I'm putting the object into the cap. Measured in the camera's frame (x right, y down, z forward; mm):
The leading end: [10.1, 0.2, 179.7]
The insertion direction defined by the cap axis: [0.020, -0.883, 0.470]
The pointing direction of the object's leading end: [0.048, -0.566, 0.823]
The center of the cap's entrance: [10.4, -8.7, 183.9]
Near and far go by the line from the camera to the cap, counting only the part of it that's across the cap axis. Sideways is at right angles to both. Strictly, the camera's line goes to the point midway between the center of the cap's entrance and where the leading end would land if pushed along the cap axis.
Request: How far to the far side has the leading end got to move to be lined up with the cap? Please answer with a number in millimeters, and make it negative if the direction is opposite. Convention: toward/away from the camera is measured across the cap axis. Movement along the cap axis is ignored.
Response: -0.5
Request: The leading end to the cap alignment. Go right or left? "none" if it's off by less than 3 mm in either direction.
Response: none
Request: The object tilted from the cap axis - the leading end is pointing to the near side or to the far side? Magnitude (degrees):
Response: 27° to the far side
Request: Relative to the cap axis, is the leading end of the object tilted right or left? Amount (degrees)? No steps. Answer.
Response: 0°
